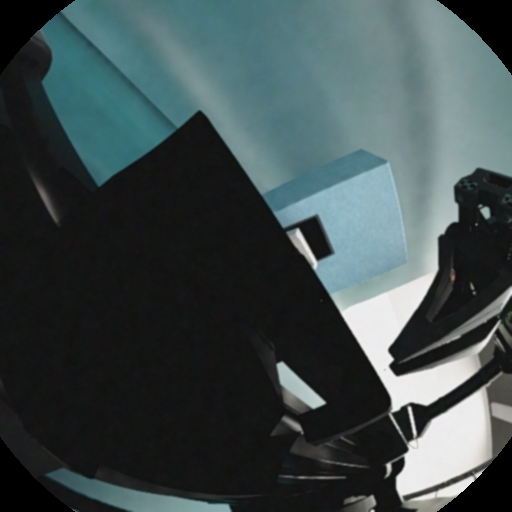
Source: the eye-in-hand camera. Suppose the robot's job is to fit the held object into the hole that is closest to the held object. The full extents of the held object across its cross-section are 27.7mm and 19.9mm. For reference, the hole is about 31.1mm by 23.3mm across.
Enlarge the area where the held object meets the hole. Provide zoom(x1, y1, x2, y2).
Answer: zoom(150, 160, 340, 350)
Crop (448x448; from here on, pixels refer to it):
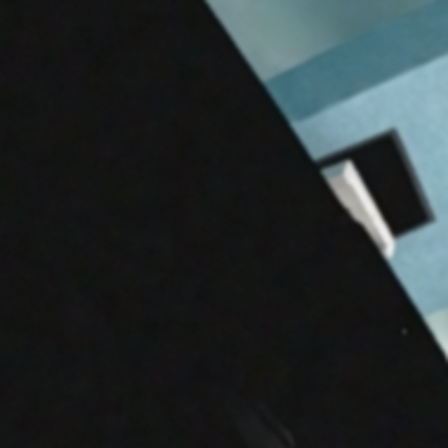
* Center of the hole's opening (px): [339, 209]
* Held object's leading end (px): [307, 225]
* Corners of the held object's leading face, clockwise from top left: [223, 206], [347, 156], [396, 244], [275, 280]
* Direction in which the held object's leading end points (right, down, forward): [0.33, -0.57, 0.75]
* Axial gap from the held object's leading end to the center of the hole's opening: 6.4 mm
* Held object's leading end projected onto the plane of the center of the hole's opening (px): [307, 206]
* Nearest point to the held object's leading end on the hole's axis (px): [341, 228]
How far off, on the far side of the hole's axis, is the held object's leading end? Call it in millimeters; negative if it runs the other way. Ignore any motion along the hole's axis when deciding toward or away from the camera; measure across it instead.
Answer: -1.3
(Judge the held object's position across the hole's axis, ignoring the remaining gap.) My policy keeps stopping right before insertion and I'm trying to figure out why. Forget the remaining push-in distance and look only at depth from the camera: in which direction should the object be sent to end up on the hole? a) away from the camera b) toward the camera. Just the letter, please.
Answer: a
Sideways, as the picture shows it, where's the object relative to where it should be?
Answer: Too far left
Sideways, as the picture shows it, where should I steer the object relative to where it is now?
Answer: Further right
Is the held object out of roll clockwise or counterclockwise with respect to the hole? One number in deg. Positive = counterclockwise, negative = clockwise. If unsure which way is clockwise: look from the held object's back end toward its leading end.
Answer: 4
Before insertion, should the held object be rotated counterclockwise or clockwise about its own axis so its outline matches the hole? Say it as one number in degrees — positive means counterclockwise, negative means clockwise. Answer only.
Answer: -4
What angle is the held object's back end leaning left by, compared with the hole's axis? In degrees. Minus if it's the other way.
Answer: 14
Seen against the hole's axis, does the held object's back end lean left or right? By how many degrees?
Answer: Left, 14°
